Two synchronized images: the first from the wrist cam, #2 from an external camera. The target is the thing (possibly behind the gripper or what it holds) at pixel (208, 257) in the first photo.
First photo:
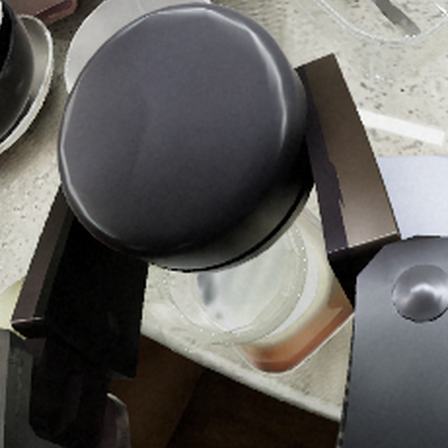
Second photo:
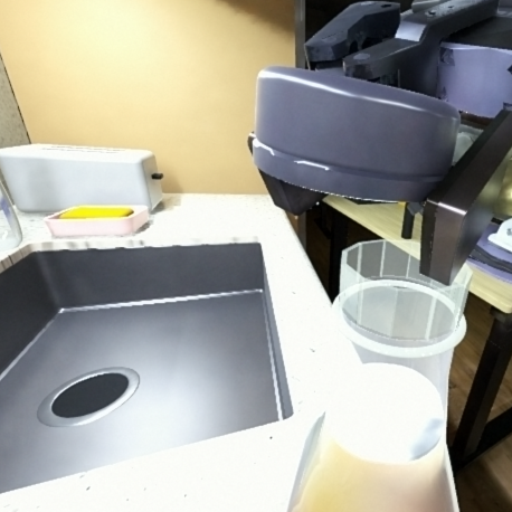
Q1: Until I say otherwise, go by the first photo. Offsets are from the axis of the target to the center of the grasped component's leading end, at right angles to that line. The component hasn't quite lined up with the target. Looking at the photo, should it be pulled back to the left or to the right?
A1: It should be pulled back to the left.

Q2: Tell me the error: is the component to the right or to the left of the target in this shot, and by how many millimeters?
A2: To the right, 5.8 millimeters

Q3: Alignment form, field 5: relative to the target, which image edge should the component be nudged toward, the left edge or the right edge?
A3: Left edge

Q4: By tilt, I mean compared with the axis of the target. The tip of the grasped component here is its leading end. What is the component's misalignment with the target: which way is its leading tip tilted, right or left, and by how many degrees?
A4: Right, 5.8 degrees

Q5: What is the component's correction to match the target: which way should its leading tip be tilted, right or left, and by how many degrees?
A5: Left, 5.8 degrees

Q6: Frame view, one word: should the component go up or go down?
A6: down

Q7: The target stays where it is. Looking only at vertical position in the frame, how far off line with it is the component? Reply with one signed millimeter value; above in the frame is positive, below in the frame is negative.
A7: +14.9 mm

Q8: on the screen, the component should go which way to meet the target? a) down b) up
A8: a
